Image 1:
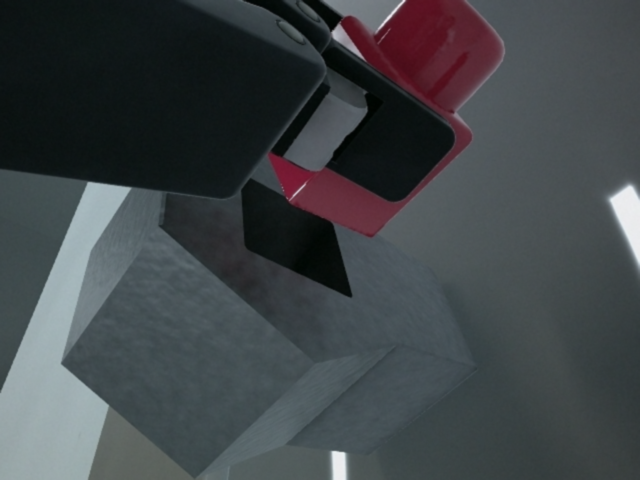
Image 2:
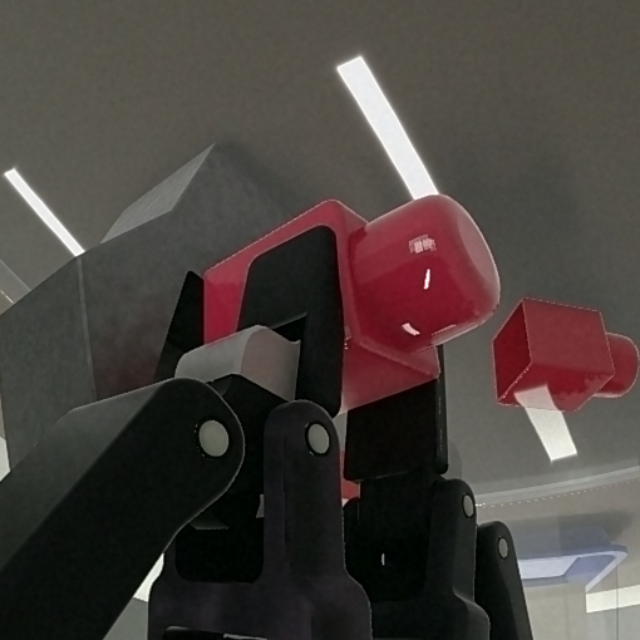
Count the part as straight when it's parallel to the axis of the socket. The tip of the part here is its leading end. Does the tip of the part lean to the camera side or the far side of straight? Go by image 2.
It leans to the camera side, by 2.0°.

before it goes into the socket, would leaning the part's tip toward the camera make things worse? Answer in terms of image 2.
yes

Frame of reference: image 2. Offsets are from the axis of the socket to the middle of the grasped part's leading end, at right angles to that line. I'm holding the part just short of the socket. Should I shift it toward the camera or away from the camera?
I should shift it away from the camera.

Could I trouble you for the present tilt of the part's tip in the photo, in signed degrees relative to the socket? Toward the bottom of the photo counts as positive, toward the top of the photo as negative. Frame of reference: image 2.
+2.0°

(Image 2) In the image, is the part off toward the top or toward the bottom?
Bottom

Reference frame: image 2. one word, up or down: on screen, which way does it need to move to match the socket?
up

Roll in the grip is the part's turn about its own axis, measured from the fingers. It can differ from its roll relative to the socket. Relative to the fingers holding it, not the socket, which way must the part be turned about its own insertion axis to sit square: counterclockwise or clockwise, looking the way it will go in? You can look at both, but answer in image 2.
Clockwise

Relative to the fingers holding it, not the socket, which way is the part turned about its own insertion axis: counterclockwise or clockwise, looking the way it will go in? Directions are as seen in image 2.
Counterclockwise

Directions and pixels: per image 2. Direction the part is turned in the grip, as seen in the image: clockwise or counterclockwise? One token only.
counterclockwise

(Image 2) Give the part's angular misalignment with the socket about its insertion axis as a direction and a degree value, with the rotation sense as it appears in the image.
anticlockwise 14.8 deg

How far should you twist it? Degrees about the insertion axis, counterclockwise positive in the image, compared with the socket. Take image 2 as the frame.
-14.8
